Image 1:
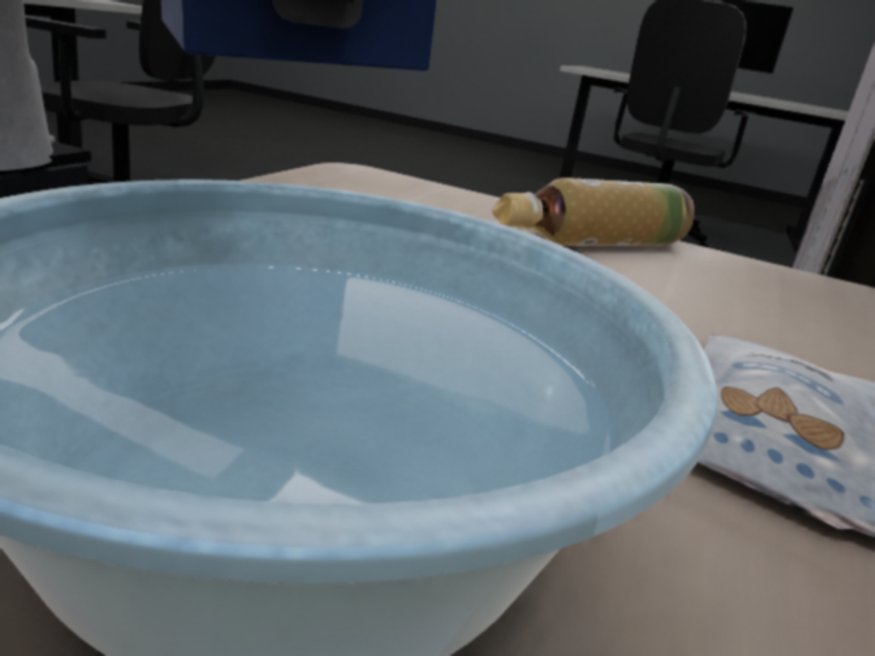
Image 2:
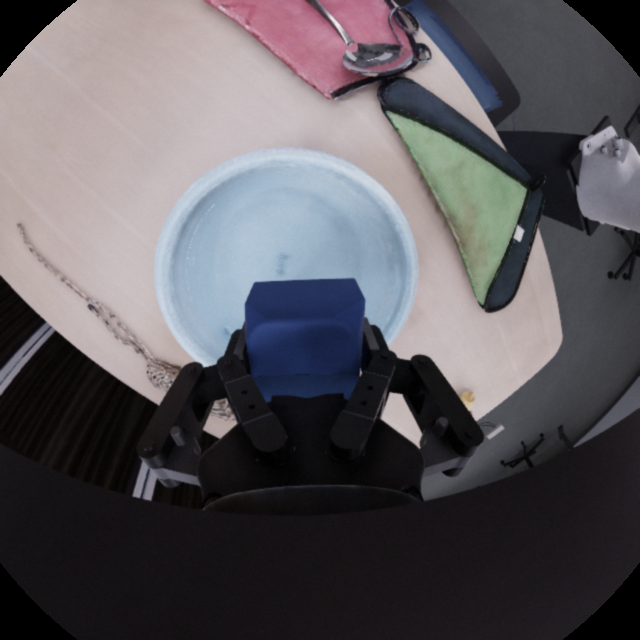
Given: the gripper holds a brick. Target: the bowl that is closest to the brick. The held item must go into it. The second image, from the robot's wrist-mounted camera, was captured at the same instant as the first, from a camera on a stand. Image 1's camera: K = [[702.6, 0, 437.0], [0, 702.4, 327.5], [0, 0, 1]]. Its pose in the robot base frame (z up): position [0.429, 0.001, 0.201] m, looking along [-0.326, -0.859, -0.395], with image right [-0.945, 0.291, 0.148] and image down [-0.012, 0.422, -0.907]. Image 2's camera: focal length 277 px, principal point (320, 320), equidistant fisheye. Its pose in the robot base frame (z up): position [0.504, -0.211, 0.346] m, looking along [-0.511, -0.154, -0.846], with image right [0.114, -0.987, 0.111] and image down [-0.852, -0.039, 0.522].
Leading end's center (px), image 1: (288, 45)
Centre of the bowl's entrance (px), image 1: (313, 314)
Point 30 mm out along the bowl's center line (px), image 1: (320, 229)
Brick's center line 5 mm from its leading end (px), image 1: (289, 27)
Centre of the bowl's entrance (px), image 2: (286, 288)
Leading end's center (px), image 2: (306, 325)
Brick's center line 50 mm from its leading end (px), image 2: (307, 372)
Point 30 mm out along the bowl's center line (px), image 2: (286, 303)
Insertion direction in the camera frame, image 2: [-0.11, -0.52, 0.85]
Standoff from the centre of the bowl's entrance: 83.2 mm
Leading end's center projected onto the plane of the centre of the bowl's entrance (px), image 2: (300, 277)
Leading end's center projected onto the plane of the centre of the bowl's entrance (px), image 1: (273, 299)
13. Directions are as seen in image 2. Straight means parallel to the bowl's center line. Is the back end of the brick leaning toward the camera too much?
Yes
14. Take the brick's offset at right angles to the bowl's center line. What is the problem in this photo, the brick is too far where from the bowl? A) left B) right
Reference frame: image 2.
B
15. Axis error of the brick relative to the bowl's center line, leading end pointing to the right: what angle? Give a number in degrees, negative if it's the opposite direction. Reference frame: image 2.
3
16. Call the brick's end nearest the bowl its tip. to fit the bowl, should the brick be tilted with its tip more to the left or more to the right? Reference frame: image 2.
left
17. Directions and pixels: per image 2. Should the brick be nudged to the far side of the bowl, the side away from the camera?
Yes
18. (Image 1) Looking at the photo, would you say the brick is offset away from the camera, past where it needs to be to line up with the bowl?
Yes
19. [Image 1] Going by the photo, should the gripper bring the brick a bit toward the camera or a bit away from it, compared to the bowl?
A bit toward the camera, 10.4 mm.
